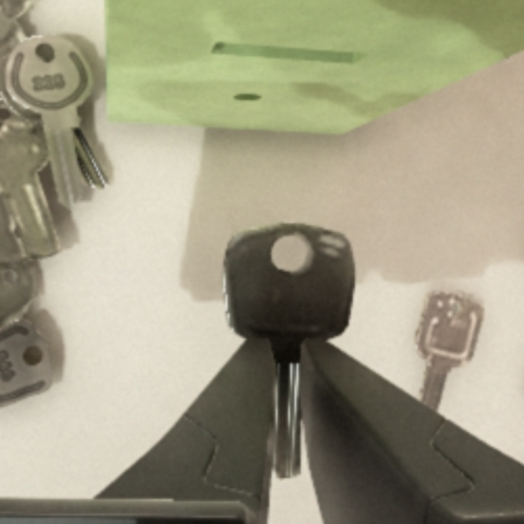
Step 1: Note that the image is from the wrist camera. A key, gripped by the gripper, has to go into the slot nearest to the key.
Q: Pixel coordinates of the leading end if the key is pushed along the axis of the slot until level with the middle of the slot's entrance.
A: [294, 47]
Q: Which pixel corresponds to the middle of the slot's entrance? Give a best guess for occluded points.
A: [288, 53]
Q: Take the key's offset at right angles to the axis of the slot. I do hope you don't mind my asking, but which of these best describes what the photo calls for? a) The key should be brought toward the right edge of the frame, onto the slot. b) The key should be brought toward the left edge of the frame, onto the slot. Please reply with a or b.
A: b
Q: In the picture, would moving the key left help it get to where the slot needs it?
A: Yes
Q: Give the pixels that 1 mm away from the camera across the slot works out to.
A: 1.7
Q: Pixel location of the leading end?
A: [290, 222]
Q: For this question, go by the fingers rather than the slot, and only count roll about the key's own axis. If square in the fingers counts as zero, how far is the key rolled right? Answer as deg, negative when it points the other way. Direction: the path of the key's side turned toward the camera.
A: 1
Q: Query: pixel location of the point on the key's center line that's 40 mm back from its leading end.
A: [284, 441]
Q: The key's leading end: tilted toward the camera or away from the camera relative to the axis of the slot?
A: toward
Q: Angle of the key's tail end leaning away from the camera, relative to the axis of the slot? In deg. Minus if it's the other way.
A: 6
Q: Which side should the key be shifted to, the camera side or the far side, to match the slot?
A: The far side, 3.1 mm.
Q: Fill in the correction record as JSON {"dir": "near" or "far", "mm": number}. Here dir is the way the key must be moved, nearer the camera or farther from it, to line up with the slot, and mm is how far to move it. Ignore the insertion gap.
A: {"dir": "far", "mm": 3.1}
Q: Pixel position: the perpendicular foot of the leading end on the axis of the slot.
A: [284, 222]
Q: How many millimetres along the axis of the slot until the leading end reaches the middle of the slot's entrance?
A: 30.4 mm
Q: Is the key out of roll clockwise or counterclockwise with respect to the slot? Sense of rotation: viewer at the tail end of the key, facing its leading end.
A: counterclockwise
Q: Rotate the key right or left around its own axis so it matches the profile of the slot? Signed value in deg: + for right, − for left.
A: 9
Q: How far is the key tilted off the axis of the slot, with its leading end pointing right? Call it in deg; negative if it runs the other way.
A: 0
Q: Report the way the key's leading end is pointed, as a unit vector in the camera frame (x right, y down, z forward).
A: [0.01, -0.99, -0.11]
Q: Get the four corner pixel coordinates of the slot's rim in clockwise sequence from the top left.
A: [215, 42], [369, 53], [354, 64], [209, 53]
